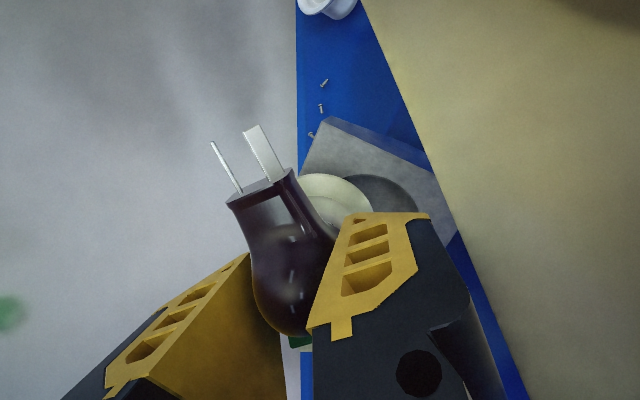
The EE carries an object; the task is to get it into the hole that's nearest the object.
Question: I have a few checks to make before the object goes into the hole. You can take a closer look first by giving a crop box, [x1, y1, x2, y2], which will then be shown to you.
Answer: [150, 90, 460, 400]
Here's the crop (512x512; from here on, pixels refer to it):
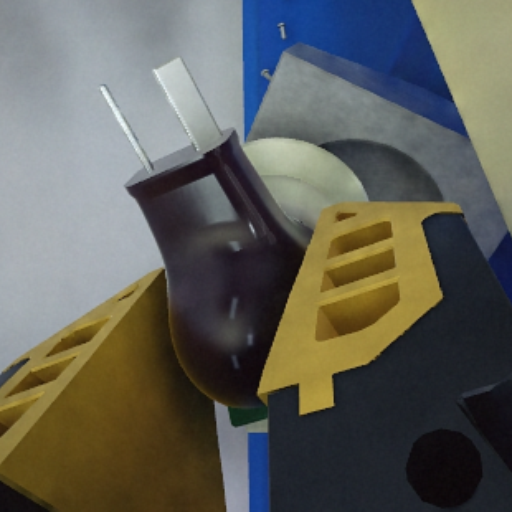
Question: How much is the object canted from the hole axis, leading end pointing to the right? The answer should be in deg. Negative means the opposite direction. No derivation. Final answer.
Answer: -5
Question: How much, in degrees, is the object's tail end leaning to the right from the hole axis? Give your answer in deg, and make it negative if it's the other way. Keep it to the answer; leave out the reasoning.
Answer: 5
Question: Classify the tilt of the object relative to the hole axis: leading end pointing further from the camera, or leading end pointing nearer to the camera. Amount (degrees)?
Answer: Nearer, 1°
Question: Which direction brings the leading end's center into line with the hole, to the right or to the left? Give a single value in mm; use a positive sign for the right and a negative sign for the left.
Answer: 19
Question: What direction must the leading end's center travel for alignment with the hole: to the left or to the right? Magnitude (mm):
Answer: Right, 19 mm
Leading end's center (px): (281, 223)
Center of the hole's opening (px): (354, 227)
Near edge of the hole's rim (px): (384, 144)
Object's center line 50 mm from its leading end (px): (250, 342)
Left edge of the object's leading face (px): (194, 197)
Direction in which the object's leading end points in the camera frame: [0.12, -0.38, 0.92]
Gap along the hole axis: 4 mm
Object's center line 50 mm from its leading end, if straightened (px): (227, 331)
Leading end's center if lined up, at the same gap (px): (352, 234)
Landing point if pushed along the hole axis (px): (284, 216)
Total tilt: 6°
